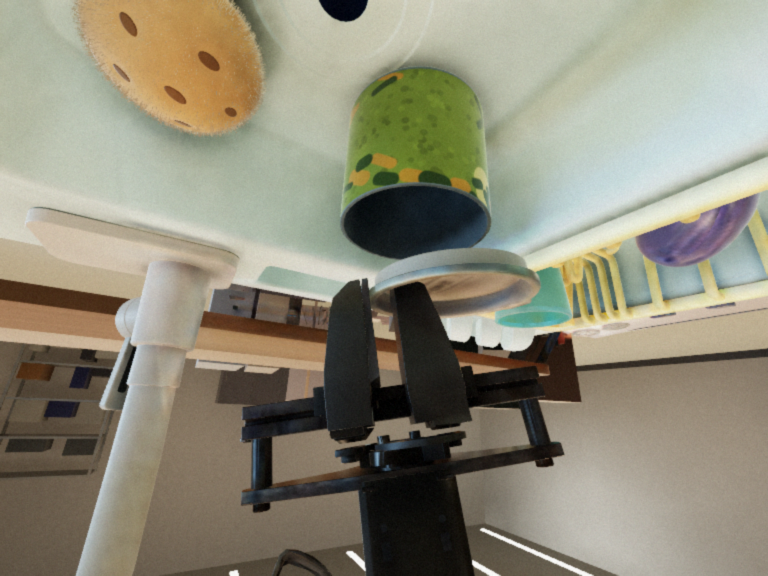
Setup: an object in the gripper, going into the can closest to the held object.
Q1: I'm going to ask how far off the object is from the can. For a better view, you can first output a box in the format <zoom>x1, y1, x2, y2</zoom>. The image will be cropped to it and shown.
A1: <zoom>190, 100, 620, 530</zoom>
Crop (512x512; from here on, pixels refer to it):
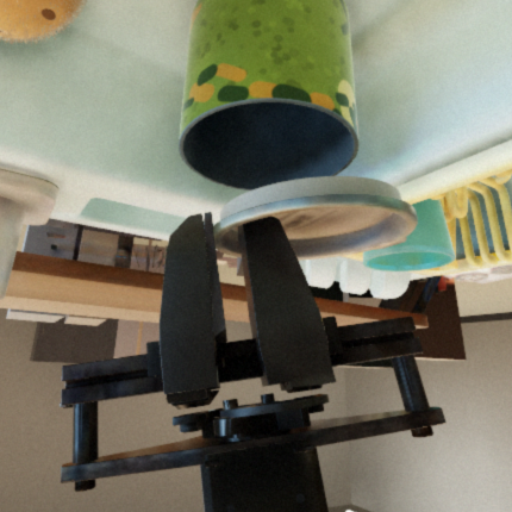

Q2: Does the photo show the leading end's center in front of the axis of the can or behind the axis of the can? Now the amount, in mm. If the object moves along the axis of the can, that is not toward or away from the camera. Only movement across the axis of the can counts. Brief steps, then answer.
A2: Leading end at [308, 212], can at [266, 155]
Gap along the axis ≈ 22.7 mm
Pushed straight in, it lands at [306, 152]
Its miss has a component of 1.6 px toward the viewer
Scale that way ≈ 1.43 px/mm
Offset = 1.6 / 1.43 = 1.1 mm
Answer: In front, 1.1 mm

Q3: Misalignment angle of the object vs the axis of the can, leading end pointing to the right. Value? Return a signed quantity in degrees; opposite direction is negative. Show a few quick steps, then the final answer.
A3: Leading end at [308, 212]
10 mm back along its center line: [311, 241]
If it were straight, that would be at [309, 240]
The difference has a component of 2.5 px to the right
At about 3.14 px/mm, that's 2.5 / 3.14 = 0.8 mm
Its back end leans asin(0.8 / 10) = 5° that way, so its leading end points to the left
Answer: -5

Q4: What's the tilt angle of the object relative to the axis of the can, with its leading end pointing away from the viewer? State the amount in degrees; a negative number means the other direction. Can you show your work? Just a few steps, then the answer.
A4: Leading end at [308, 212]
10 mm back along its center line: [311, 241]
If it were straight, that would be at [309, 240]
The difference has a component of 0.5 px away from the viewer
At about 0.95 px/mm, that's 0.5 / 0.95 = 0.5 mm
Its back end leans asin(0.5 / 10) = 3° that way, so its leading end points toward the viewer
Answer: -3

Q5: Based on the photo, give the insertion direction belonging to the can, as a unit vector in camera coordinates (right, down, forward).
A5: [0.04, -0.94, 0.34]
